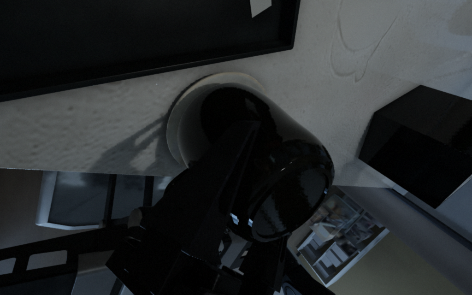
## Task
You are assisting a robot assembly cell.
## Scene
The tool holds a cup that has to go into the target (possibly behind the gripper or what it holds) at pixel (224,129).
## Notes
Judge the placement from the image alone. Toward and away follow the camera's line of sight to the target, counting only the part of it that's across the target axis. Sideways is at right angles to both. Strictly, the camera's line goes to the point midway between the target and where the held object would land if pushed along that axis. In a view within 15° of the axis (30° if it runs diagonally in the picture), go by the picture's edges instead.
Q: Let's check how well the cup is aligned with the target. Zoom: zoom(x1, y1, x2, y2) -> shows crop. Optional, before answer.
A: zoom(70, 0, 340, 270)
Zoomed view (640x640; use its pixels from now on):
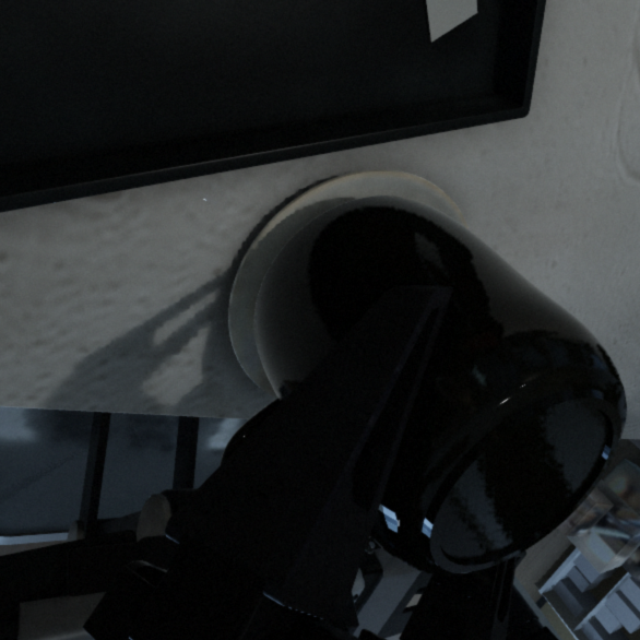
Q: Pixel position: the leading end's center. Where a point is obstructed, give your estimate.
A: [370, 311]
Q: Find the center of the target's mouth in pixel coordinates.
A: [365, 306]
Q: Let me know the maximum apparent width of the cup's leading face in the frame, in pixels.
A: 235 px
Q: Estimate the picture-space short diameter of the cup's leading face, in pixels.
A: 187 px
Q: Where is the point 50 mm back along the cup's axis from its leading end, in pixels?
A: [438, 387]
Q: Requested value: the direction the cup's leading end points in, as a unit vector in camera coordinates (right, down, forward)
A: [-0.45, -0.52, 0.73]
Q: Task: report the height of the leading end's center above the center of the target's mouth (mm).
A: 22.2 mm
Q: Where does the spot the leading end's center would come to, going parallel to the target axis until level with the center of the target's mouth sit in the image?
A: [346, 284]
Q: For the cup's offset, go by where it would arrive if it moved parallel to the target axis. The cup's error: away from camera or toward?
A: Toward the camera.
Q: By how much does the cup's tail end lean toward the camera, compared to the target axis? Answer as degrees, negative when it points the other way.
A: 3
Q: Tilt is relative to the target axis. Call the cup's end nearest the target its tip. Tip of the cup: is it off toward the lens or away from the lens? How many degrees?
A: Away from the lens, 3°
